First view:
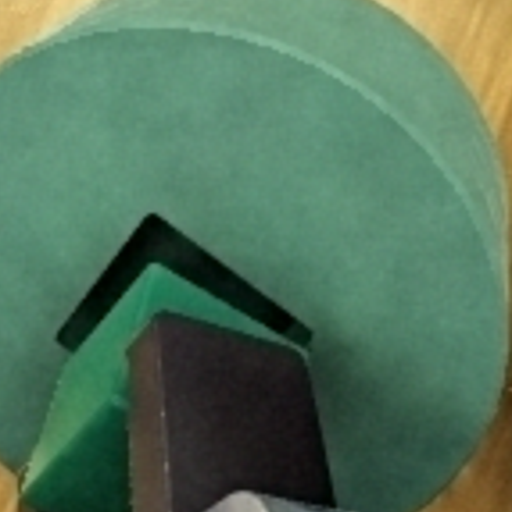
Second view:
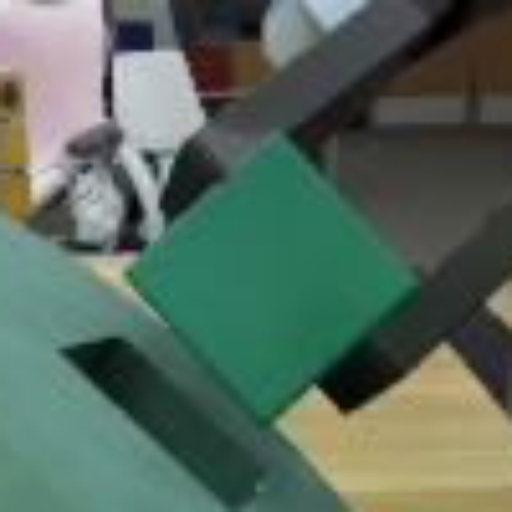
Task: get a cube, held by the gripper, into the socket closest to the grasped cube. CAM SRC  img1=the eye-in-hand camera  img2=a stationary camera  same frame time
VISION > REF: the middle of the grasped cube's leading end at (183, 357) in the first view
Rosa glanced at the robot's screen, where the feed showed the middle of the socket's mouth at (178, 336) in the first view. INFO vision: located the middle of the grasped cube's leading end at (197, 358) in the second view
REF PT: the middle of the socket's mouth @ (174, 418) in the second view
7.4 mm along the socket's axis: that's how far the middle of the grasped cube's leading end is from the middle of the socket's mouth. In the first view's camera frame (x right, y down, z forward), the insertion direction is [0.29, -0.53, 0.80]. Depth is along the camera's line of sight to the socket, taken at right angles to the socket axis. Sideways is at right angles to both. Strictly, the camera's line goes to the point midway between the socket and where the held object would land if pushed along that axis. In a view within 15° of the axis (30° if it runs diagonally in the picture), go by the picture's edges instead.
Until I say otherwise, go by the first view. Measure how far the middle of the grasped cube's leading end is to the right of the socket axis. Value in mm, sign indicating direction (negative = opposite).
2.0
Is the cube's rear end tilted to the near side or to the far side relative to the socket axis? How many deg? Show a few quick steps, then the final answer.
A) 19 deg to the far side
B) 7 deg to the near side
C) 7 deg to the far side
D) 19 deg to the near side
Leading end at (183, 357)
10 mm back along its center line: (171, 409)
If it were straight, that would be at (162, 398)
The difference has a component of 7.0 px to the far side
At about 5.83 px/mm, that's 7.0 / 5.83 = 1.2 mm
Its rear end leans asin(1.2 / 10) = 7° that way, so its leading end points to the near side
Answer: C
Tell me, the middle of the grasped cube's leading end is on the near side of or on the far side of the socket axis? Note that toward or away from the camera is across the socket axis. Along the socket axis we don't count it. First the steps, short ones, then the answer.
The first view: leading end at (183, 357), socket at (178, 336)
The second view: leading end at (197, 358), socket at (174, 418)
Let g be the gap along the axis, d the offset away from the first view's camera, and s the offset to the right in the first view
s ≈ 2.0 mm
In the first view it looks 2.2 mm out along the axis: 0.59 g + 0.81 d - 0.01 s = 2.2
In the second view it looks 7.6 mm out along the axis: 0.97 g + 0.03 d + 0.24 s = 7.6
Solving: g = 7.4 mm, d = -2.7 mm
Answer: near side
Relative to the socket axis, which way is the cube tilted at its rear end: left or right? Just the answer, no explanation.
right
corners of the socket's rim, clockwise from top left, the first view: (151, 209), (316, 334), (201, 447), (52, 339)
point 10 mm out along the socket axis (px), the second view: (225, 361)
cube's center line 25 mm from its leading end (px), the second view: (340, 227)
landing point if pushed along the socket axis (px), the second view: (159, 400)
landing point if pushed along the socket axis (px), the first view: (197, 330)
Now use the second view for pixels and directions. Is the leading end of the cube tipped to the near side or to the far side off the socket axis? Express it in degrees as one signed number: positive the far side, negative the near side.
-11
